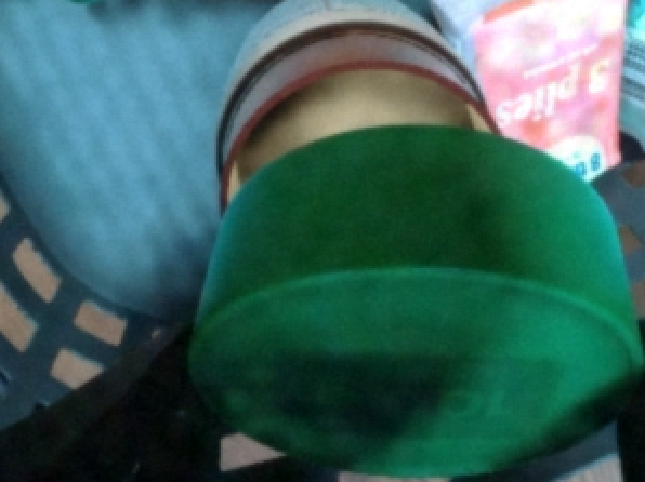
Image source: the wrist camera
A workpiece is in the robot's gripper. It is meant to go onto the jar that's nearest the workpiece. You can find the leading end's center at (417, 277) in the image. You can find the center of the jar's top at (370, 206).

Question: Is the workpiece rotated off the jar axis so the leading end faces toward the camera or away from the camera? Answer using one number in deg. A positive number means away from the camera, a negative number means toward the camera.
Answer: -16.3
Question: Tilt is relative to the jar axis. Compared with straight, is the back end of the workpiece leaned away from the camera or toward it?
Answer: Away from the camera
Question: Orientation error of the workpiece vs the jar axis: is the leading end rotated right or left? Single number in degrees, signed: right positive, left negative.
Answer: +15.3
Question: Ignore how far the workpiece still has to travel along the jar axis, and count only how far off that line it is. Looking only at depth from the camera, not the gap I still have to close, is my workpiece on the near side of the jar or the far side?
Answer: It's on the far side.
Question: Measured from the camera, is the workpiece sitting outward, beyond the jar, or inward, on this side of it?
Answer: Outward
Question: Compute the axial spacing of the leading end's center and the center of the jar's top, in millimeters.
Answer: 22.8
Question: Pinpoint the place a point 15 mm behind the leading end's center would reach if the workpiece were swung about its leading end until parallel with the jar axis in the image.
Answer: (436, 331)
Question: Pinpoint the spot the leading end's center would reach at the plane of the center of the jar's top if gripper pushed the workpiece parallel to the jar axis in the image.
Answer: (395, 215)
